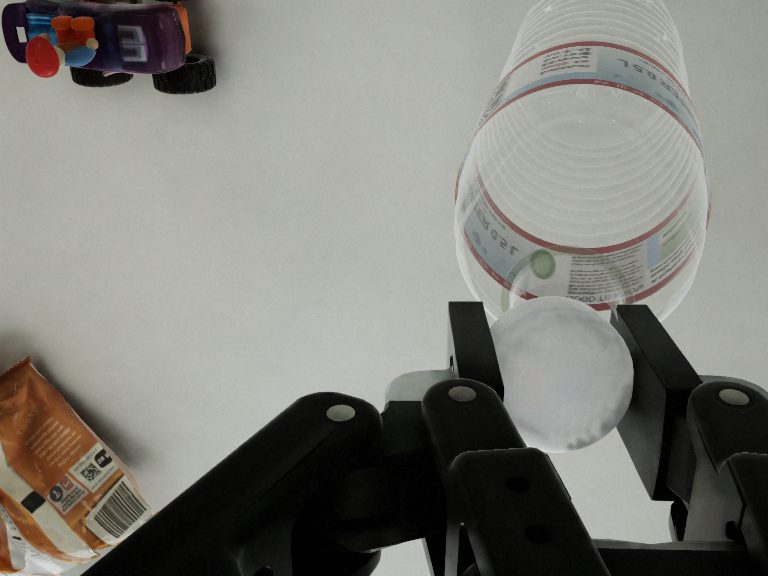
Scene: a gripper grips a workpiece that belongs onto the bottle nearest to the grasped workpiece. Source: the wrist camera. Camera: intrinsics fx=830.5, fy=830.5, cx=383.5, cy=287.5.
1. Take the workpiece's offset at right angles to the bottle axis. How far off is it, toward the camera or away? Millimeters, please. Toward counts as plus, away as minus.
-3 mm

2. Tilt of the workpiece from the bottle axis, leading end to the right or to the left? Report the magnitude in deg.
12° left

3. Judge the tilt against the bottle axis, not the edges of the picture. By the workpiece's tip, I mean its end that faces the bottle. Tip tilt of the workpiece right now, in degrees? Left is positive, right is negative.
+12°

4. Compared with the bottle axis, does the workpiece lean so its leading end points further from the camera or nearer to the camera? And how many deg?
23° further

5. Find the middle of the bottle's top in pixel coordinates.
[561, 330]

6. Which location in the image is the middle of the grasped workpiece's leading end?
[549, 366]

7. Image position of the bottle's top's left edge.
[505, 321]

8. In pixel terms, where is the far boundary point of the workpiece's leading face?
[544, 436]

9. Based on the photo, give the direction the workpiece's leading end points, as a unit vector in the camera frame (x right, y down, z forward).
[0.02, -0.17, 0.98]

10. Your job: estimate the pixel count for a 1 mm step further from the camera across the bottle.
4.1

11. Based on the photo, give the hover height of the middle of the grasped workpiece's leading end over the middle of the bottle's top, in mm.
8

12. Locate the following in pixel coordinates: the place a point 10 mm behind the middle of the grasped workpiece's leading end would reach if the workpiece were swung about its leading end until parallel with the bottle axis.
[543, 398]

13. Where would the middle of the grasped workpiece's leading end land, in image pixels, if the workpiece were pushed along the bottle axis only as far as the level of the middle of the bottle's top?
[553, 343]

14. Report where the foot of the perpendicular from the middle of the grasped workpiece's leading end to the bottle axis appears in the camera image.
[557, 354]

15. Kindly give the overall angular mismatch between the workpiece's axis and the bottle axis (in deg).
26
